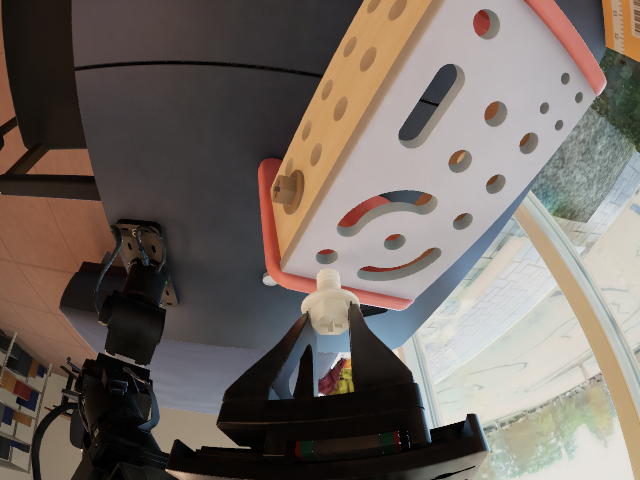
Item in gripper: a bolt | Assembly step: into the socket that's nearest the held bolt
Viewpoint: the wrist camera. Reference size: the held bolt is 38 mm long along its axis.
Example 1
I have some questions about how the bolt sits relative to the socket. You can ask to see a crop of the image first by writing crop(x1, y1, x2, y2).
crop(250, 220, 390, 360)
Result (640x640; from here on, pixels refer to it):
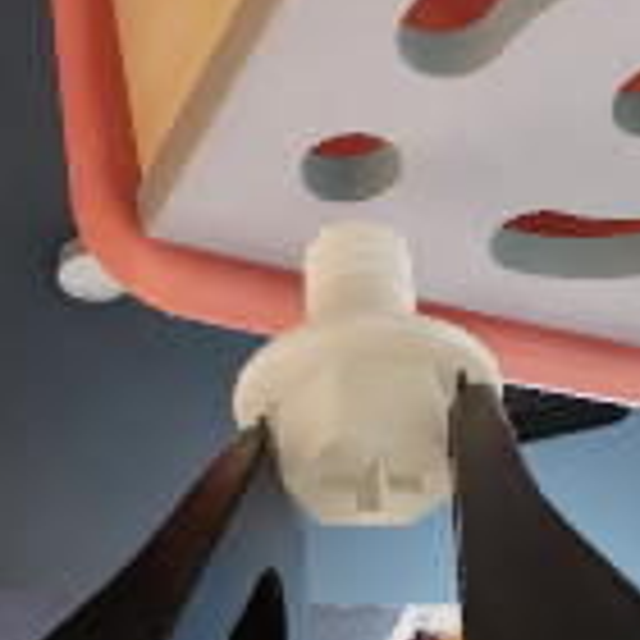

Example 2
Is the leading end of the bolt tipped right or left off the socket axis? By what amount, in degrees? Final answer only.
2° right

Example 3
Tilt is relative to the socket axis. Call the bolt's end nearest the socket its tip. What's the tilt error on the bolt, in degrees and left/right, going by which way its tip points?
2° right

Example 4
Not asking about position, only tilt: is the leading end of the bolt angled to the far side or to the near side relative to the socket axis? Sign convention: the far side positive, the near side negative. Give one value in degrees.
5

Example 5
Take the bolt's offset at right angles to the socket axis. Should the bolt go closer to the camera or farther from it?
Farther

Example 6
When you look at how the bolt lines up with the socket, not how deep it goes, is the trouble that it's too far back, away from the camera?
No

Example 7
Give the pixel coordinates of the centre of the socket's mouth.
[350, 169]

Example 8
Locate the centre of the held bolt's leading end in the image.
[358, 245]

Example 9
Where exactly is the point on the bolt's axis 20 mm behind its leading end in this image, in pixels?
[367, 361]

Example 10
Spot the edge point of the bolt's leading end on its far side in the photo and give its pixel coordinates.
[361, 277]

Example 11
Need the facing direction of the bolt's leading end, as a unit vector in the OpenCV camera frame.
[-0.04, -0.65, 0.76]

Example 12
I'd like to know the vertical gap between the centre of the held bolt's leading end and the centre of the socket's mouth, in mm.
18.2

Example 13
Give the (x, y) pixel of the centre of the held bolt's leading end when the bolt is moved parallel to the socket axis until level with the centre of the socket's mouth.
[346, 147]
